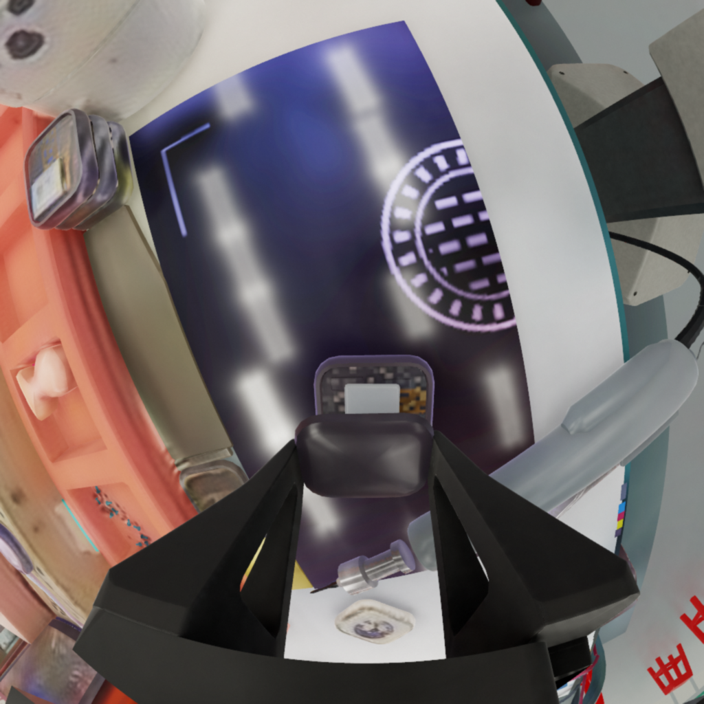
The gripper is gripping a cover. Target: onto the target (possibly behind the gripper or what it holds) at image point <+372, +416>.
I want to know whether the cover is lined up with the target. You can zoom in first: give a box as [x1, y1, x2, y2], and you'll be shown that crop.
[250, 360, 440, 550]
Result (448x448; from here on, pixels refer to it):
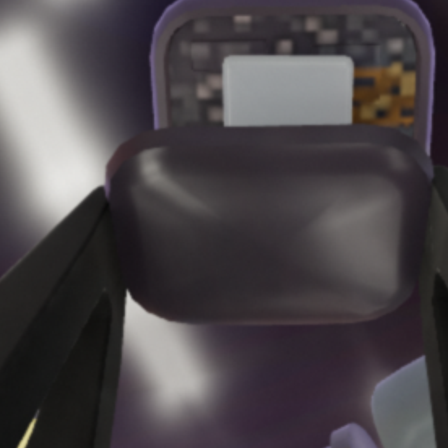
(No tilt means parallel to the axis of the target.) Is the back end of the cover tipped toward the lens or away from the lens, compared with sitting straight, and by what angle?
Away from the lens, 13°
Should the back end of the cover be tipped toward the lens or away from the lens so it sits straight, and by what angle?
Toward the lens, 13°
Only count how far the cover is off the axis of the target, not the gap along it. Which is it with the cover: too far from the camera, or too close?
Too far from the camera, 5 mm.
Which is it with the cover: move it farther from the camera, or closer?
Move it closer to the camera, 5 mm.
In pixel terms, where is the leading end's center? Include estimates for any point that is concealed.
(270, 227)
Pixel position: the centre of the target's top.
(287, 133)
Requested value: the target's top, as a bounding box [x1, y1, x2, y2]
[220, 59, 355, 201]
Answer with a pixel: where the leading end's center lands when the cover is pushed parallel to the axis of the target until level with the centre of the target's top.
(273, 160)
